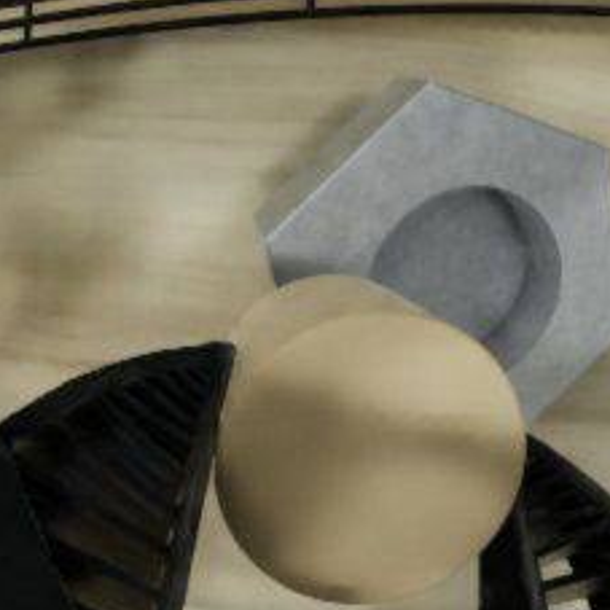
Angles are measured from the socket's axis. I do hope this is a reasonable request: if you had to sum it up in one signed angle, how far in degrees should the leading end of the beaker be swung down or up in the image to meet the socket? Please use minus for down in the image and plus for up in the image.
+11°
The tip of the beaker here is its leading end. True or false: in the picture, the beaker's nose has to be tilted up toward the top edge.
True
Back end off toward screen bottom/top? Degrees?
Toward screen top, 11°
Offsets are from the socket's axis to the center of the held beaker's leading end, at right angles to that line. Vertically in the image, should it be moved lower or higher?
Higher
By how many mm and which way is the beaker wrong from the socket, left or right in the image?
44 mm left
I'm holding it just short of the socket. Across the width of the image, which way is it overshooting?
To the left.
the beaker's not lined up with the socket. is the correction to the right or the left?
to the right
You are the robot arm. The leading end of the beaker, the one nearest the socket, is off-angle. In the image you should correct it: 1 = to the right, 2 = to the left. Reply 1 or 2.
2
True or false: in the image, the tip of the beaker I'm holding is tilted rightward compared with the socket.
True
